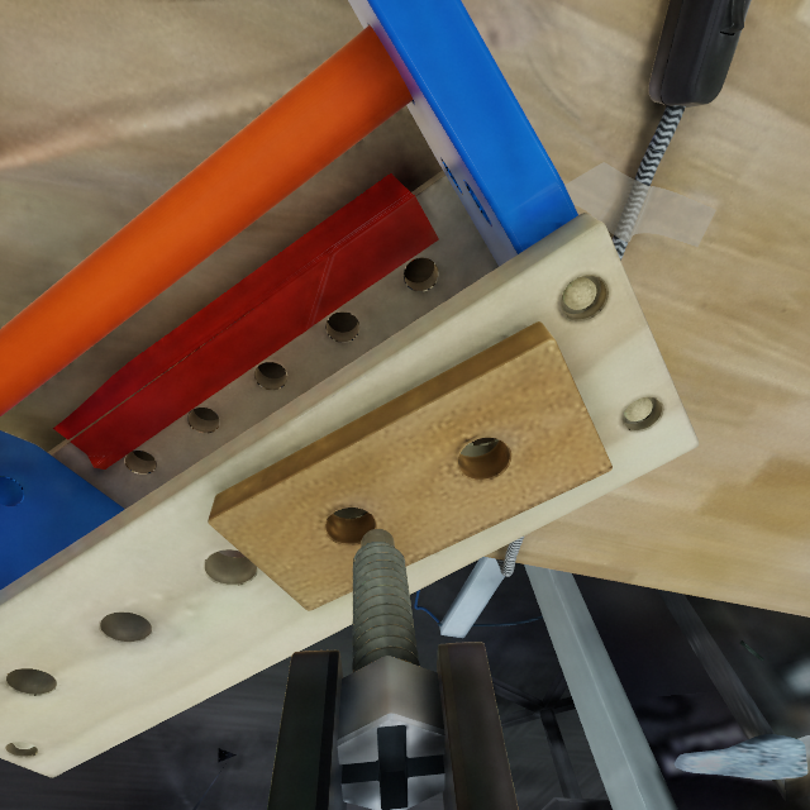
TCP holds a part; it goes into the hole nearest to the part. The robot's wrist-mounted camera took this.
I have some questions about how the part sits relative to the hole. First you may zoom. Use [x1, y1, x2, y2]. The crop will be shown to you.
[230, 360, 610, 740]
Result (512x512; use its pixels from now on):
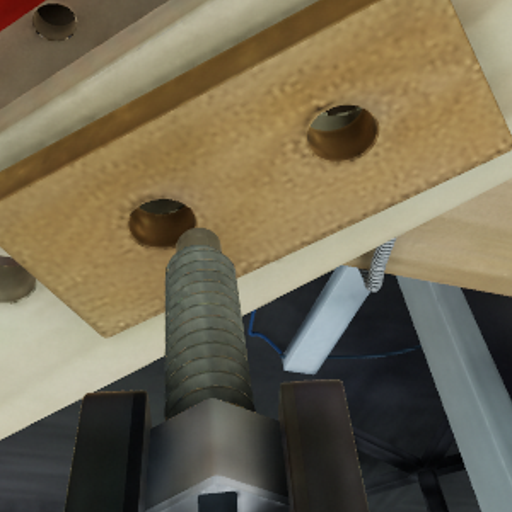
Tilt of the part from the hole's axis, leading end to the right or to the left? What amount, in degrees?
Right, 1°
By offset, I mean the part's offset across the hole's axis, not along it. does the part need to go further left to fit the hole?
yes
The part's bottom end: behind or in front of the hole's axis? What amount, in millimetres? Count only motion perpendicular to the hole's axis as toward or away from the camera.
In front, 6 mm
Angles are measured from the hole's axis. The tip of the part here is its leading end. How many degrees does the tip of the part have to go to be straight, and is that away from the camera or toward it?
11°, toward the camera
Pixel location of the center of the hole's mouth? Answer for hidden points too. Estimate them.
(162, 225)
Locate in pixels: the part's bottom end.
(198, 244)
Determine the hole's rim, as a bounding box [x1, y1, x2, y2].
[128, 200, 196, 248]
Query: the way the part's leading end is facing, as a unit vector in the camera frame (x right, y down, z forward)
[-0.09, -0.36, 0.93]
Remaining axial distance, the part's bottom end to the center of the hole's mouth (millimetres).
11 mm
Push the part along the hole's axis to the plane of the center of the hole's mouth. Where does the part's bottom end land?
(194, 199)
